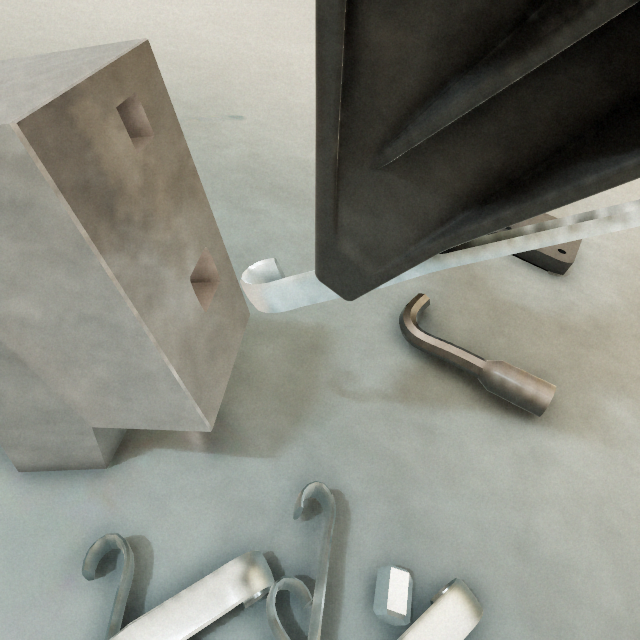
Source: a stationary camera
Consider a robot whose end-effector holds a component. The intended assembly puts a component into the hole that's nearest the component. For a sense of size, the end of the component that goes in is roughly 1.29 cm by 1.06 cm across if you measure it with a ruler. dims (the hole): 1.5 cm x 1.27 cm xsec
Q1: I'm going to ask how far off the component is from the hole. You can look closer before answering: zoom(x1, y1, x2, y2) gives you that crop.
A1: zoom(150, 250, 310, 410)
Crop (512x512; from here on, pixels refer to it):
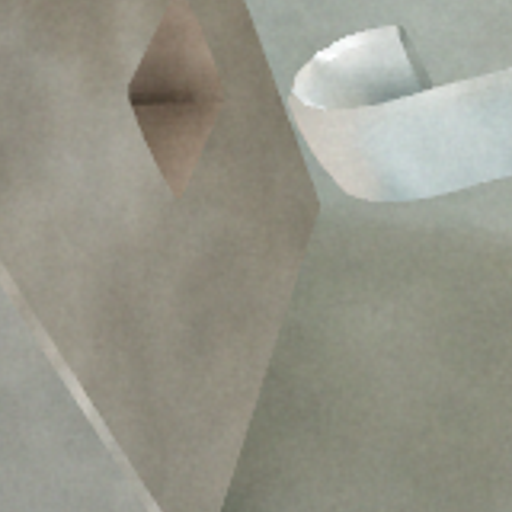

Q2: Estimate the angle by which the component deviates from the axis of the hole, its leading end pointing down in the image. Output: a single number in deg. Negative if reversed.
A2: 11

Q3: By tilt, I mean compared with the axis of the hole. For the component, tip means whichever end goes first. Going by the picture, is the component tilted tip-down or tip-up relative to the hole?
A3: tip-down

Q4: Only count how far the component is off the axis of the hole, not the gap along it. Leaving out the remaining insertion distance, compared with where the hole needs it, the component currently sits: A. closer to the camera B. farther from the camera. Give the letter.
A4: B

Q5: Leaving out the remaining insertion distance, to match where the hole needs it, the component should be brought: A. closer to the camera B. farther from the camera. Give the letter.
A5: A

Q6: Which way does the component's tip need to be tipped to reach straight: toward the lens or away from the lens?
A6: Toward the lens, by 3°.

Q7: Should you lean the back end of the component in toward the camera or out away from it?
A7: away
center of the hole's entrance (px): (179, 93)
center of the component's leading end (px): (310, 131)
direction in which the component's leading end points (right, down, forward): [-0.95, 0.19, 0.25]
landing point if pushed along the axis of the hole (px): (196, 134)
